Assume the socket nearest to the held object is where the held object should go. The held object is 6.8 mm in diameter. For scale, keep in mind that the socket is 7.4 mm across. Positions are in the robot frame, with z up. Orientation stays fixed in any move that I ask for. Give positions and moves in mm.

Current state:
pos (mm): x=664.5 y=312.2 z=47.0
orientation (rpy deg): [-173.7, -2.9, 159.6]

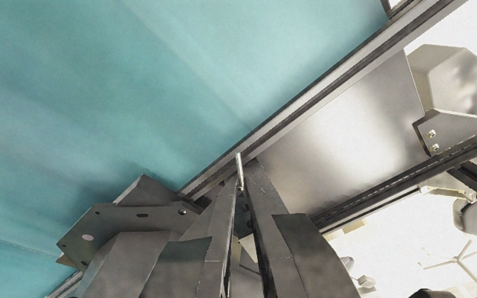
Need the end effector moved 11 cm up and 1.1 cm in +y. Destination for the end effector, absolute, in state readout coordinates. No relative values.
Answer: x=664.5 y=323.2 z=157.0
